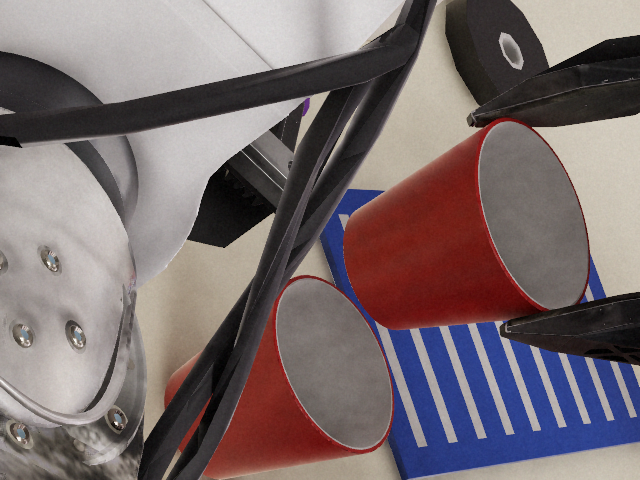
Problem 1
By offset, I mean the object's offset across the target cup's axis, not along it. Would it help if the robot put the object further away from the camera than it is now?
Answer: Yes
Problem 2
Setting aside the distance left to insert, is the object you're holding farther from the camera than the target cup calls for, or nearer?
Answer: Nearer
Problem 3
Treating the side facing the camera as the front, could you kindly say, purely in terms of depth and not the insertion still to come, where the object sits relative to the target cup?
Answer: In front of it
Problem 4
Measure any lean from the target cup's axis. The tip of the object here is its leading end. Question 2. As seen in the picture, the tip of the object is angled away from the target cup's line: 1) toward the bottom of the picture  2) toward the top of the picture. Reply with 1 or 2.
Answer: 2
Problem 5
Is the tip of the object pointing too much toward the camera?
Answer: No
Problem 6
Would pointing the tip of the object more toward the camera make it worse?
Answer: No
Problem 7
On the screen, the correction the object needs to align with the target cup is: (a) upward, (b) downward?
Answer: (b) downward
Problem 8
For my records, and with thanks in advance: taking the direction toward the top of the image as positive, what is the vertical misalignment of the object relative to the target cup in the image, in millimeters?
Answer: +18 mm
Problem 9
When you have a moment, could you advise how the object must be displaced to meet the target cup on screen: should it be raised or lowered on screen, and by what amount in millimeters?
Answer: Lowered, 18 mm
